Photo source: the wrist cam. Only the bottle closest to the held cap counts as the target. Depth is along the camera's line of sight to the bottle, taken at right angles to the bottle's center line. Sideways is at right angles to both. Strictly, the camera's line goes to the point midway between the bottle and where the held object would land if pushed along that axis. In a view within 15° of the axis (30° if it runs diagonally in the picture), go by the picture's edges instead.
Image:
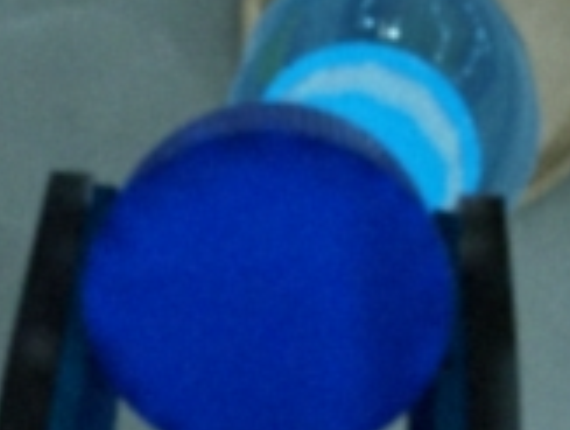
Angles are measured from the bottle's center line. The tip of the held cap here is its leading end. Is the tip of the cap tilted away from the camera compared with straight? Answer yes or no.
yes

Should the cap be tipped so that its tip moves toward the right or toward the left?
Its tip should move toward the right.

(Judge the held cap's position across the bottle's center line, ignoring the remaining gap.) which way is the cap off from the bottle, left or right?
left

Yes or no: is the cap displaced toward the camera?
No

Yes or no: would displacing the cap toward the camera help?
Yes

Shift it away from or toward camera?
Toward
